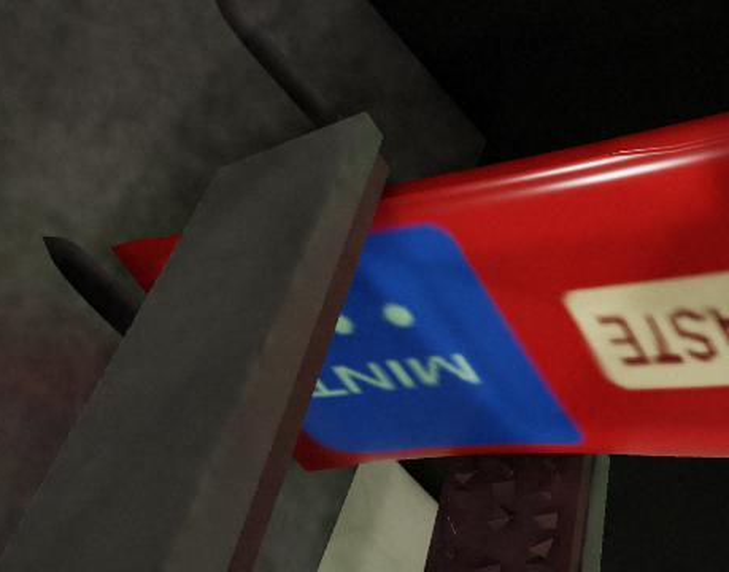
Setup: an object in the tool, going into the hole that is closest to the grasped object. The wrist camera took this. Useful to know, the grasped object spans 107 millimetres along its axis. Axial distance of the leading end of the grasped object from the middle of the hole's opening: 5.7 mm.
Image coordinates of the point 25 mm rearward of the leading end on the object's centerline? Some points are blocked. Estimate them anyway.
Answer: [350, 349]
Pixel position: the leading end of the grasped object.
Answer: [214, 366]
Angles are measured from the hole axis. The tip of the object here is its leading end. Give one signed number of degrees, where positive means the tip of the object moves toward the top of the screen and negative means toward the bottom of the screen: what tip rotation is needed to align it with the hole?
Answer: -7
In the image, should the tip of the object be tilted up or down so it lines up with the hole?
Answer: down
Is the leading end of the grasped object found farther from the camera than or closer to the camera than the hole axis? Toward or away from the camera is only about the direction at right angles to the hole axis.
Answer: farther
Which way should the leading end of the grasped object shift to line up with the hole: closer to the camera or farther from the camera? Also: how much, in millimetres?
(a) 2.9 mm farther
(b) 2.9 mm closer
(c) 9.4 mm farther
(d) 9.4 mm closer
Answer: b
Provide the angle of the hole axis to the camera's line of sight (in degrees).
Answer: 39
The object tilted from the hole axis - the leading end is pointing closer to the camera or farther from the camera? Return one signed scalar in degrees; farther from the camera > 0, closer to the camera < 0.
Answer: -2
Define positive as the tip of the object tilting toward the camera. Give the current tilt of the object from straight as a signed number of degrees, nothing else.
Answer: 2
